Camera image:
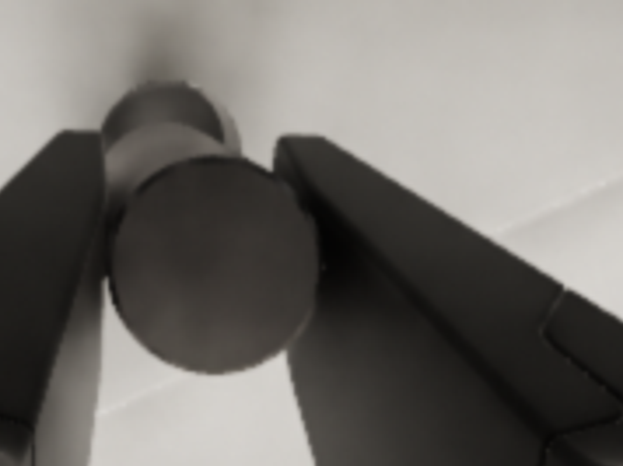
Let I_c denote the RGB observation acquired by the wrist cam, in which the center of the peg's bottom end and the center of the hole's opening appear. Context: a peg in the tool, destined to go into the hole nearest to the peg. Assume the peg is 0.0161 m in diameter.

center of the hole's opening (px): (168, 152)
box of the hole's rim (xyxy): [97, 81, 240, 224]
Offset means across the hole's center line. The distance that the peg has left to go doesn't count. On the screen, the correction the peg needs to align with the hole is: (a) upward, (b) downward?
(a) upward
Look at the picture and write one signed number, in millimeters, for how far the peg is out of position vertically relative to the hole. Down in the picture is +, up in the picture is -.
+4.3 mm
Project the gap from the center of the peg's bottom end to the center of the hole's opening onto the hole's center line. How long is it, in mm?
Can't tell exactly from nearly end-on: roughly 0 to 7 mm. A side view would settle it.
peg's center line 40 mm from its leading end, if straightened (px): (209, 254)
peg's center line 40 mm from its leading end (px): (202, 246)
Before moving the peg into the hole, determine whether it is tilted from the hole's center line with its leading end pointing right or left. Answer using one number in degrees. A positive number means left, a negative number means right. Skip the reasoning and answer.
-1
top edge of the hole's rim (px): (168, 80)
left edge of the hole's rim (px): (96, 152)
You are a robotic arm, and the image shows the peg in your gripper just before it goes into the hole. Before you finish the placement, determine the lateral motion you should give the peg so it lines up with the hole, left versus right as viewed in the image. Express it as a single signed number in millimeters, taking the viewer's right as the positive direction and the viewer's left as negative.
+0.6 mm
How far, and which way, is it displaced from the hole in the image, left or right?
0.6 mm left
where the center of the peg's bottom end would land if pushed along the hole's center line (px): (163, 189)
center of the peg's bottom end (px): (165, 192)
